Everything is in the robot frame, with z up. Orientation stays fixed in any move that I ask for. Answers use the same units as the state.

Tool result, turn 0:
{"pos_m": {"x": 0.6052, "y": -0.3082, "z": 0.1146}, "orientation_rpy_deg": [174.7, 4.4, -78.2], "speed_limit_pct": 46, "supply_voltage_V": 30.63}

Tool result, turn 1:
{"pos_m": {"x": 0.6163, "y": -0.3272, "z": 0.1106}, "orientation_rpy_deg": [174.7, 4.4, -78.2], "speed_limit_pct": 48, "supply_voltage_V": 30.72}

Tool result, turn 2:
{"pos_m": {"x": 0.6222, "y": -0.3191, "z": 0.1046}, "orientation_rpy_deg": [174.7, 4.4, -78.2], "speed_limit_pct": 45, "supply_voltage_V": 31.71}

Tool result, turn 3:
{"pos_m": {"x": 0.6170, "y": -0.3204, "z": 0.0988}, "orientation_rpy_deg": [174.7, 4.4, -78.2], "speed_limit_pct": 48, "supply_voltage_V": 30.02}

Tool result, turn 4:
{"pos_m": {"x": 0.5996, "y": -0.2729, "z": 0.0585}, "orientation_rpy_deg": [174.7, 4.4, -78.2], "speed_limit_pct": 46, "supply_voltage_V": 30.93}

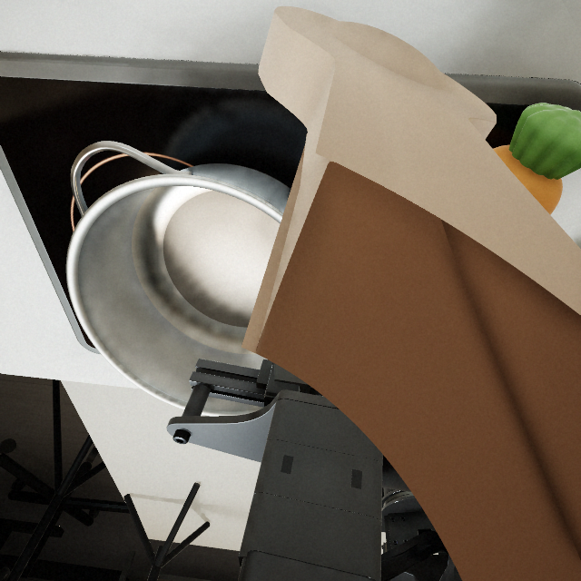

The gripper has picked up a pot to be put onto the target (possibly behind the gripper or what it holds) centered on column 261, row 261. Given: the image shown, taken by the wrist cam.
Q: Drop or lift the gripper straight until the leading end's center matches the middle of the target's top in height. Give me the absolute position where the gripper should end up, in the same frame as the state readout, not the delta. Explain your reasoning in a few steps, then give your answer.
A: Now at {"x": 0.5996, "y": -0.2729, "z": 0.0585}
Move by {"x": 0.0000, "y": 0.0000, "z": -0.0129}
x: 0.5996 + 0.0000 = 0.5996
y: -0.2729 + 0.0000 = -0.2729
z: 0.0585 - 0.0129 = 0.0456
Final answer: {"x": 0.5996, "y": -0.2729, "z": 0.0456}

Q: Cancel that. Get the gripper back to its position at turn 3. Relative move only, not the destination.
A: {"x": 0.0174, "y": -0.0475, "z": 0.0403}
